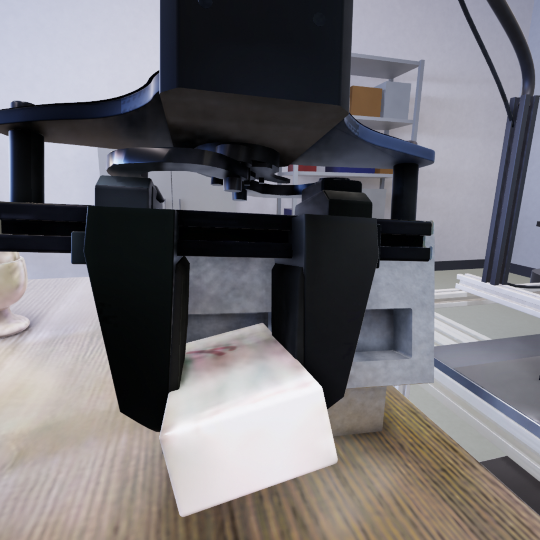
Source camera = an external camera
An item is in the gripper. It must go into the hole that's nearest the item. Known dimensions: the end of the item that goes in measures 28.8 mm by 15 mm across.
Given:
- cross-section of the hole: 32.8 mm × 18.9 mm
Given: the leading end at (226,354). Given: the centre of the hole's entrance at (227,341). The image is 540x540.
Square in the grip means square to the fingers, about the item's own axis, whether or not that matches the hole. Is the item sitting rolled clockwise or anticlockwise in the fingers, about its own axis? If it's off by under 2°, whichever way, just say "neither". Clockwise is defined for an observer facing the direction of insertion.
anticlockwise
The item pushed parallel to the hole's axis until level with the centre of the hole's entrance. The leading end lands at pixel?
(226,353)
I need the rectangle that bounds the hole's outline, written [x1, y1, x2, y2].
[176, 311, 274, 371]
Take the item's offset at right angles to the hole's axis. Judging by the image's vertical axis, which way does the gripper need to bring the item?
Up
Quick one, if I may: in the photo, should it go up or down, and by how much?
Up, 4.0 mm
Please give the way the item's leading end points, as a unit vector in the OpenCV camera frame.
[-0.19, -0.05, 0.98]
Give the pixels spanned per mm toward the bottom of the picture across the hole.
2.9
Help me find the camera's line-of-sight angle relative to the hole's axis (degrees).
13°
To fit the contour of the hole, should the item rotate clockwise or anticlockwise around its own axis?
clockwise
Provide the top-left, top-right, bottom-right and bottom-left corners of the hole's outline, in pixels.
(176,314), (274,311), (274,366), (177,371)
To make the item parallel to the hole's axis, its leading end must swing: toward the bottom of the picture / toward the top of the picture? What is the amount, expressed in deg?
down, 2°
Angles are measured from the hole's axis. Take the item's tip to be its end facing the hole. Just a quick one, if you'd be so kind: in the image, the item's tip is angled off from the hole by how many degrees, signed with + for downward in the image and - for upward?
-2°
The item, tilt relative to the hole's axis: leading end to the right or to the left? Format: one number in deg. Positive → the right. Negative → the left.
-1
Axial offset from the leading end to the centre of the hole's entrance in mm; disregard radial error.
Can't tell exactly when looking along the axis: probably 0 to 5 mm. A look from the side would settle it.
